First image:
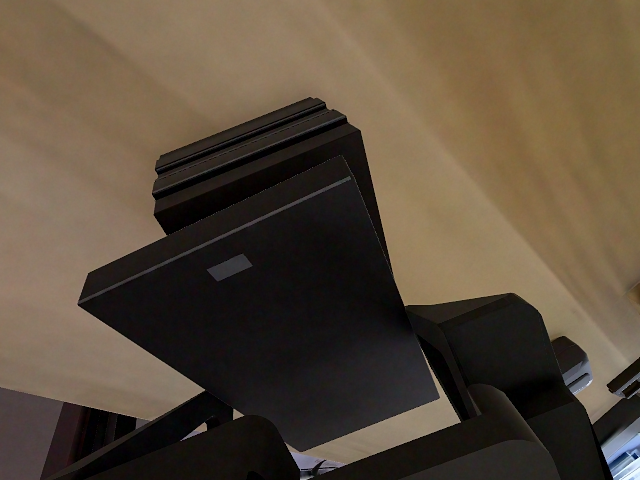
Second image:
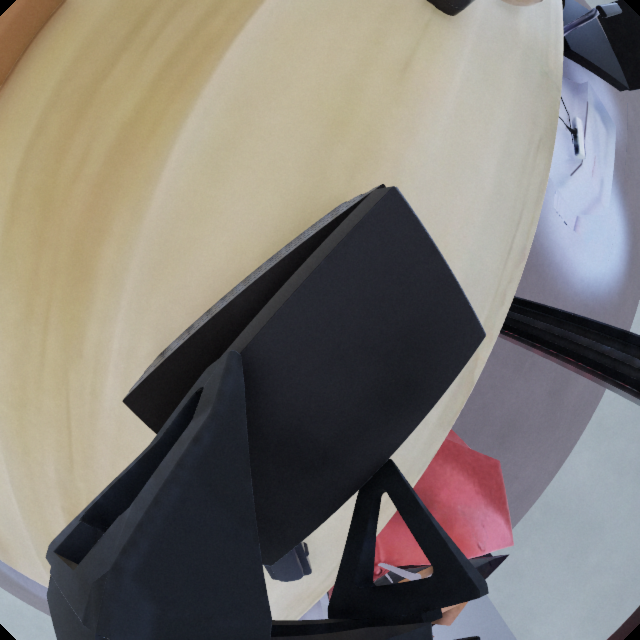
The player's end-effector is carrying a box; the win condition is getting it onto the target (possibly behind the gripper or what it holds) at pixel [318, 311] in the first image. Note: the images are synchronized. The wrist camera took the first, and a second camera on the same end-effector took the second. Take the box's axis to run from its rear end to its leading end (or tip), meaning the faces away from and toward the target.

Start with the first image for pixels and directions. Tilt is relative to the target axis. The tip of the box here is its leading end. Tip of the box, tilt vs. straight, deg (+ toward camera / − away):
9°
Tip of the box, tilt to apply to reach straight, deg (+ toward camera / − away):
-9°
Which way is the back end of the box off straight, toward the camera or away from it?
Away from the camera, by 9°.
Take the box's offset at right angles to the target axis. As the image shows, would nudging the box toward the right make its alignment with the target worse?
No
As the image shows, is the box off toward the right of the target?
No
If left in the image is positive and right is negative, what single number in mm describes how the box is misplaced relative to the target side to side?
+8.9 mm
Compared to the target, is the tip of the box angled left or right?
Right.
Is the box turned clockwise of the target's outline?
No.
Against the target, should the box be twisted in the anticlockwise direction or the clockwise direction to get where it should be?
clockwise
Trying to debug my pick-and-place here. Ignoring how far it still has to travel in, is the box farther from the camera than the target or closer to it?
Closer
